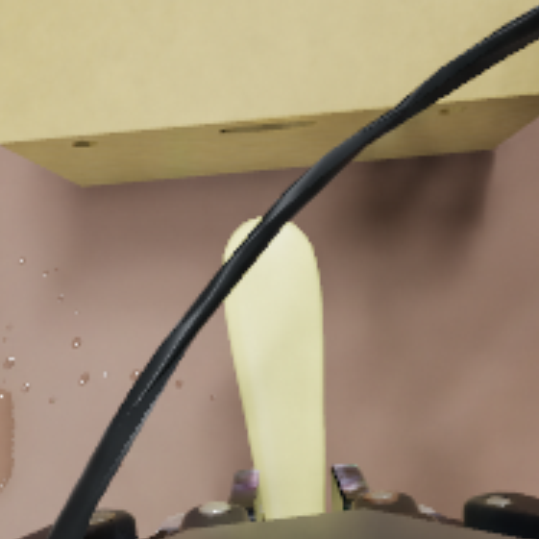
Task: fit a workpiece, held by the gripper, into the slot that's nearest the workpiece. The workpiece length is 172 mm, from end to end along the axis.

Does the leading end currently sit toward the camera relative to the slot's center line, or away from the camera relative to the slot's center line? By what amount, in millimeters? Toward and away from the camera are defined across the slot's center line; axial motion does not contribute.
Unclear from this view: somewhere between 11 mm toward and 1 mm away. A closer look or another angle would help.
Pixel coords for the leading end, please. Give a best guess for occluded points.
(264, 216)
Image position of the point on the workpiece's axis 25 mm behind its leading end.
(274, 321)
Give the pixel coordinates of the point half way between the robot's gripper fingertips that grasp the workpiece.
(292, 503)
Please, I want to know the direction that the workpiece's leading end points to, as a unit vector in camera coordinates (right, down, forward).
[-0.09, -1.00, -0.01]
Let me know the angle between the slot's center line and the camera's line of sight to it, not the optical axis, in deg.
76.5°
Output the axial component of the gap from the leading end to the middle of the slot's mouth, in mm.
22 mm
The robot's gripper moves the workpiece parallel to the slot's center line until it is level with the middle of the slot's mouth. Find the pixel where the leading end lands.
(256, 123)
